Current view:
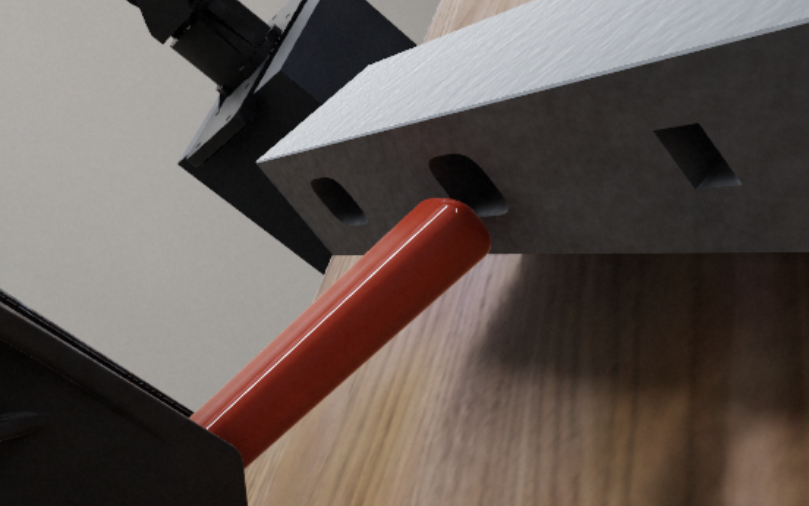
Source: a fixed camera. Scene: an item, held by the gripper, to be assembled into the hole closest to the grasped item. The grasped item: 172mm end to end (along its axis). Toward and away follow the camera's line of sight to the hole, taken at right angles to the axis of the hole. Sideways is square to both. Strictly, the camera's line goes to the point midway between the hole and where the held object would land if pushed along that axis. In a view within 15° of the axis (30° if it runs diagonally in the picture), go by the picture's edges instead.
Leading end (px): (467,215)
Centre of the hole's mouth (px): (467,185)
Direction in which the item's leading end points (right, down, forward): [0.69, -0.64, 0.33]
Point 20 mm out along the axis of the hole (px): (392,257)
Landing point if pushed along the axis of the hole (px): (480,202)
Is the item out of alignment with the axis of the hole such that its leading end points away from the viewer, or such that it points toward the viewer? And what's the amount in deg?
4.7 degrees toward
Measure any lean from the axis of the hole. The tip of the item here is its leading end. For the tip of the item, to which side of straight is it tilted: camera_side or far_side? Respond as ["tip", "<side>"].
["tip", "camera_side"]
